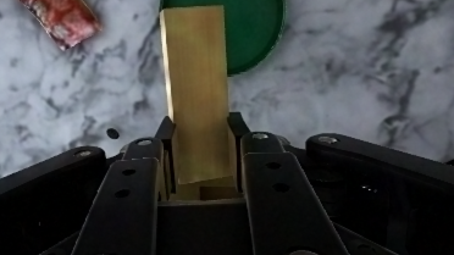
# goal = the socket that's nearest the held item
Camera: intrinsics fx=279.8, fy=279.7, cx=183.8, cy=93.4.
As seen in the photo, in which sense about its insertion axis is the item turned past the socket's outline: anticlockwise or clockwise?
anticlockwise
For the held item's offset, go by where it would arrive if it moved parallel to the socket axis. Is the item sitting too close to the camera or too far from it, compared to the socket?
Too close
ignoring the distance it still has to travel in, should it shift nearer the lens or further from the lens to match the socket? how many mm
further from the lens, 7.1 mm
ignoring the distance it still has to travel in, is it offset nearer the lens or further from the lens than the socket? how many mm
nearer the lens, 7.1 mm
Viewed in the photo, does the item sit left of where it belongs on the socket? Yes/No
Yes
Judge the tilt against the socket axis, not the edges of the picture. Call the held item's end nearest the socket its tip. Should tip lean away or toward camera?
away
